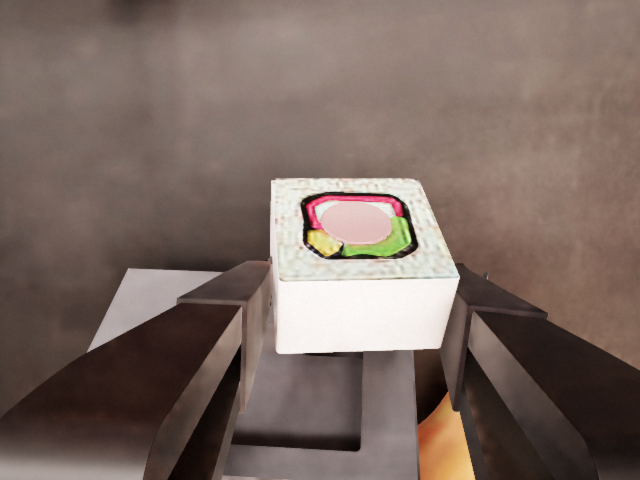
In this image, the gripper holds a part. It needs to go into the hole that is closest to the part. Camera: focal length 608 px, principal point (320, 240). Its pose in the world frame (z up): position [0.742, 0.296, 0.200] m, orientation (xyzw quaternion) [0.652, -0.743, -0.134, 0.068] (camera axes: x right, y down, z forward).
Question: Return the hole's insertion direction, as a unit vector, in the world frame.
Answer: [-0.92, 0.14, -0.37]

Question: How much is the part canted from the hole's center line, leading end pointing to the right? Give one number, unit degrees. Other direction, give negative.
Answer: -5

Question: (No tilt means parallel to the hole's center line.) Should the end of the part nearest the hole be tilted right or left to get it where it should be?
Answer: right

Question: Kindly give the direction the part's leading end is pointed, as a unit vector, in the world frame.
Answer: [-0.91, 0.22, -0.35]

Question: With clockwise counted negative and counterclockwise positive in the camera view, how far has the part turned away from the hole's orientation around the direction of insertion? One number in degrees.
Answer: +10°

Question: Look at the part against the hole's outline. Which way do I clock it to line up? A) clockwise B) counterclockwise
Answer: A

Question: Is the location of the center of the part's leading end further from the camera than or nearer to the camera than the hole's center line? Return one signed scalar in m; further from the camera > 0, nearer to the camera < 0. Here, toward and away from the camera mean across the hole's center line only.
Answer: 0.0043

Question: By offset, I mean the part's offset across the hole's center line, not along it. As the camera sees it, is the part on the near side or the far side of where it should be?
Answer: the far side

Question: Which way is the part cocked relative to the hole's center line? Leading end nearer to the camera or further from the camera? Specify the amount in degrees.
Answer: 0°

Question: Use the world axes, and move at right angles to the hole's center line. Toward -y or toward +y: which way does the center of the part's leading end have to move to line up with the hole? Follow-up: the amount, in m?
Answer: 0.0155 m +y

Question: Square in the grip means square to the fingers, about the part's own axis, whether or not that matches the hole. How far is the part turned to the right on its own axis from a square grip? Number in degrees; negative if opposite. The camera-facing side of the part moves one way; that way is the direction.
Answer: 9

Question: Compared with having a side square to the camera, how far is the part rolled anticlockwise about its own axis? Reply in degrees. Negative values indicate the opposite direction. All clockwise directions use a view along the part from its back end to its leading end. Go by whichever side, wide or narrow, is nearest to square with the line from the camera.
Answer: 13

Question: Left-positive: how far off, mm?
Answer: -15.8 mm

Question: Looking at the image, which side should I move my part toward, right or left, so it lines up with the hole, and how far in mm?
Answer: Left, 15.8 mm

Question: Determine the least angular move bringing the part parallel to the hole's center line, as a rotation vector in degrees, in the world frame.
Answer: [-2, 0, 4]
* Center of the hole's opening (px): (288, 379)
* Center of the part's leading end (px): (348, 294)
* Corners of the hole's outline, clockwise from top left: (229, 321), (364, 327), (360, 452), (197, 442)
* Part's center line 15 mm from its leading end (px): (354, 246)
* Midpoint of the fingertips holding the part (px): (351, 269)
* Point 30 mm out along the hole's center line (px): (281, 296)
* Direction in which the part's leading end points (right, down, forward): [-0.06, 0.79, 0.61]
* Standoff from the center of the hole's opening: 0.0259 m
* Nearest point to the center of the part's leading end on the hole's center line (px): (282, 309)
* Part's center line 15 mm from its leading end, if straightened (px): (349, 246)
